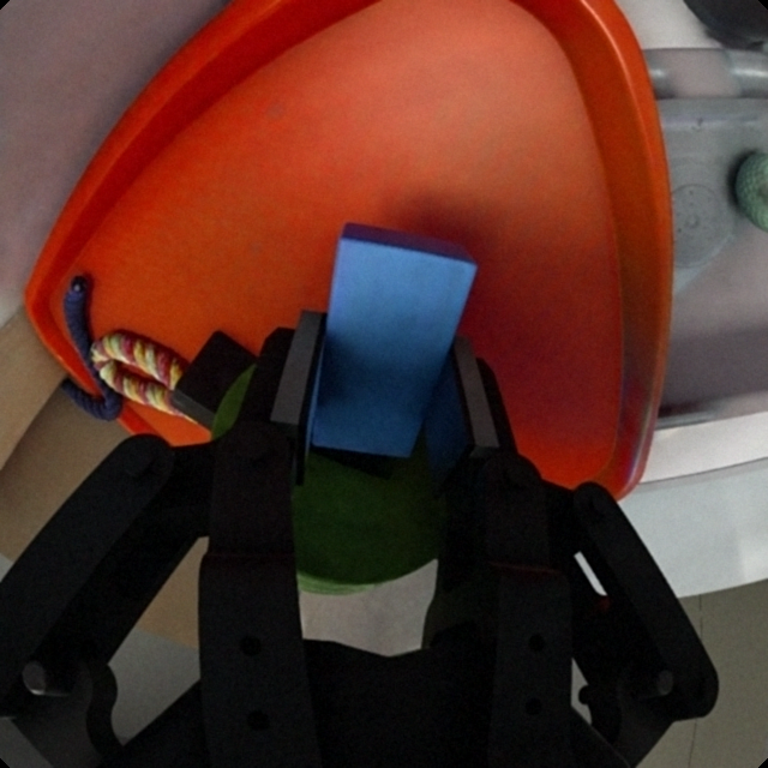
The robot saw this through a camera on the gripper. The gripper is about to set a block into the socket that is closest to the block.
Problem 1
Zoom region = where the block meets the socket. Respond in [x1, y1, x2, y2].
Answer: [140, 130, 570, 560]
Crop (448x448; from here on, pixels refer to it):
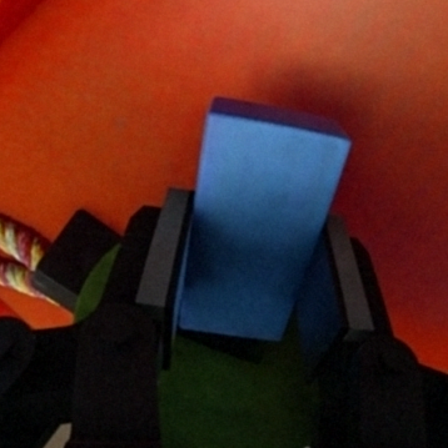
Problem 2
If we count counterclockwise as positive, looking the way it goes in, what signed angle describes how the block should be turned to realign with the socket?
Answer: -10.9°
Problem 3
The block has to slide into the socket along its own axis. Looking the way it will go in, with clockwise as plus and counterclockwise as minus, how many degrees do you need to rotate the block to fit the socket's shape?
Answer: +10.9°
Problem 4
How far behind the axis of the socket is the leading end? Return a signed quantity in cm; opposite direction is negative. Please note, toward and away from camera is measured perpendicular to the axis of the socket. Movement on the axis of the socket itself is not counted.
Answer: -0.18
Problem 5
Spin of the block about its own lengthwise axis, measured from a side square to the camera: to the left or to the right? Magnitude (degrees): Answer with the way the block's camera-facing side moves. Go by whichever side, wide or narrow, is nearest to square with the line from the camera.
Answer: 6.8 degrees right
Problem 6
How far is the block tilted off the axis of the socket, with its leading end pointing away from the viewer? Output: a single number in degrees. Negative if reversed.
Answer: -12.8
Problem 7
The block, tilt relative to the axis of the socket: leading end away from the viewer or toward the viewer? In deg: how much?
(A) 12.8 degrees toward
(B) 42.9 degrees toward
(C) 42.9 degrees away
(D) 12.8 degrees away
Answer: A
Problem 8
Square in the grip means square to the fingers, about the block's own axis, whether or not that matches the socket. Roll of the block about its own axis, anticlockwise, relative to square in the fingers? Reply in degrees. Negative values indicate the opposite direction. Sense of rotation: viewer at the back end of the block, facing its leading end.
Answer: -1.8
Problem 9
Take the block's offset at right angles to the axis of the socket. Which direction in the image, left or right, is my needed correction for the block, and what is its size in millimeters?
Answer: Left, 2.0 mm
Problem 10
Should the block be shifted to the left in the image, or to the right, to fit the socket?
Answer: It should be shifted to the left.
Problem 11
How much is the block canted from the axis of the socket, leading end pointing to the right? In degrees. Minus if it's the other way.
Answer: 8.4
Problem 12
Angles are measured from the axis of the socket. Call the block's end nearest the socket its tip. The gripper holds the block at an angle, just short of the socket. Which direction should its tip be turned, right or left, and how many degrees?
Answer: Left, 8.4 degrees
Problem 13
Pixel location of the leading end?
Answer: (230, 318)
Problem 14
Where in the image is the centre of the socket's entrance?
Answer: (220, 325)
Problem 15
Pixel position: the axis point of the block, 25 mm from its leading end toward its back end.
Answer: (246, 250)
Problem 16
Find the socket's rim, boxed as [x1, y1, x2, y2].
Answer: [163, 287, 271, 365]
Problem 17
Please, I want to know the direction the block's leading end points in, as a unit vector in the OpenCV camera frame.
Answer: [-0.20, 0.78, 0.59]
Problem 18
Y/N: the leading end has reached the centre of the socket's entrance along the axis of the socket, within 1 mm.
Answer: No
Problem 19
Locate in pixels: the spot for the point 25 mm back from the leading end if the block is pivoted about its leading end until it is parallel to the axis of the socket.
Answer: (253, 269)
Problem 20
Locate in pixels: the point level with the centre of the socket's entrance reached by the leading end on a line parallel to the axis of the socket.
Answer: (223, 332)
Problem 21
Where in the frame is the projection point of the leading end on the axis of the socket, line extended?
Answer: (226, 311)
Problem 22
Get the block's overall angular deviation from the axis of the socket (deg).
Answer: 15.3
